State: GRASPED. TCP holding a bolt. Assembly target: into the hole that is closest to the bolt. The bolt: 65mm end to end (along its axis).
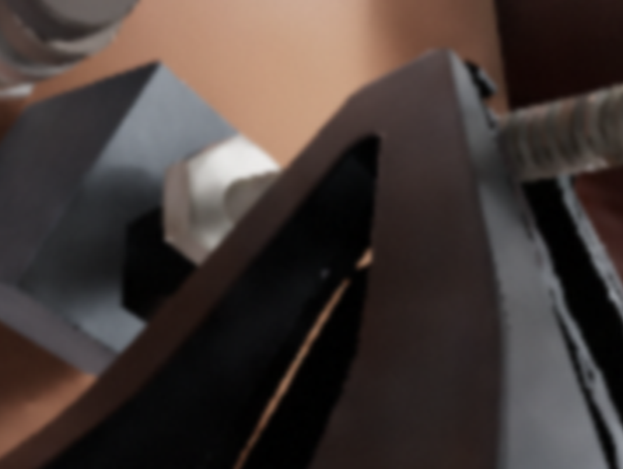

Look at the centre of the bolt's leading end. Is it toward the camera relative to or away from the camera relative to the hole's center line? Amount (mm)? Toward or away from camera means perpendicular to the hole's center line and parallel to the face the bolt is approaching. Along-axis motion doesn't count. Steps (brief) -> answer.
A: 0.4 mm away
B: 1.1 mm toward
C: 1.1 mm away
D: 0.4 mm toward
Leading end at (213, 209), hole at (186, 267)
Gap along the axis ≈ 8.4 mm
Pushed straight in, it lands at (181, 210)
Its miss has a component of 7.0 px toward the camera
Scale that way ≈ 6.59 px/mm
Offset = 7.0 / 6.59 = 1.1 mm
Answer: B

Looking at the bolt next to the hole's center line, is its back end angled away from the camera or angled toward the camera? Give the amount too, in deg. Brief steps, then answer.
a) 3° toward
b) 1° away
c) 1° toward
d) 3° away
If it were straight, the bolt would be seen about 31° from end-on
It's seen about 34° from end-on
Its back end leans 34 - 31 = 3° away from the camera, so its leading end points toward the camera
Answer: d

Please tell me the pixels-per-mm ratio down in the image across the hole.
7.5

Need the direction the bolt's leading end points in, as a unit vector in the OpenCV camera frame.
[-0.60, 0.08, 0.80]
